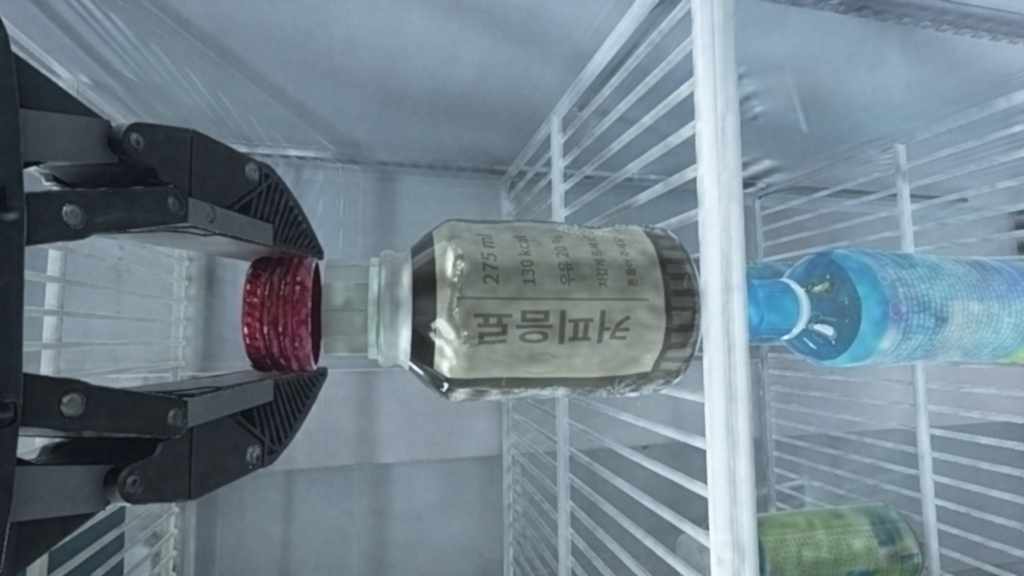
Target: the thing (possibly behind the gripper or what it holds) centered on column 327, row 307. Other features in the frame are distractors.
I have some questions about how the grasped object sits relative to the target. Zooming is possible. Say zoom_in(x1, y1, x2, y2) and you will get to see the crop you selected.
zoom_in(220, 240, 410, 430)
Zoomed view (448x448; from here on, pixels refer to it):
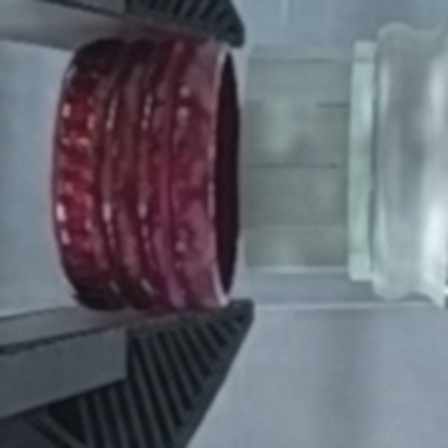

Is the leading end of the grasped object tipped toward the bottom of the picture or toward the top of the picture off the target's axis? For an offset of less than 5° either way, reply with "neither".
neither

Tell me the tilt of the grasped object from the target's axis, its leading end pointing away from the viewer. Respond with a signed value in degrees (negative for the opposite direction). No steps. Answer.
1

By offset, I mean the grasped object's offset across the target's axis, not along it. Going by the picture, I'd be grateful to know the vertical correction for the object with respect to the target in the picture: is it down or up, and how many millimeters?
Up, 2.0 mm

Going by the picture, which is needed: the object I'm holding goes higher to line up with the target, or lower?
higher

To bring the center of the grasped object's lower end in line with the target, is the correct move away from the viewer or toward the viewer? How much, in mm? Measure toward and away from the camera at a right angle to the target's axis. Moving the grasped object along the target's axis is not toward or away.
Unclear from this view: somewhere between 1.0 mm away and 14.0 mm away. I'd look again from closer, or from another side.
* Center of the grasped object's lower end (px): (230, 173)
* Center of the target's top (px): (253, 159)
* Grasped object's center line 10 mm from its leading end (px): (154, 174)
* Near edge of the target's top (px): (238, 158)
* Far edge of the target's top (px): (265, 160)
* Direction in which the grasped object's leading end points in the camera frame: [0.97, 0.00, 0.26]
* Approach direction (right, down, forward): [0.97, 0.01, 0.24]
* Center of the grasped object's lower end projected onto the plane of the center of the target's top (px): (250, 173)
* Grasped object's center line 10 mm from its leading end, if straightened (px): (154, 173)
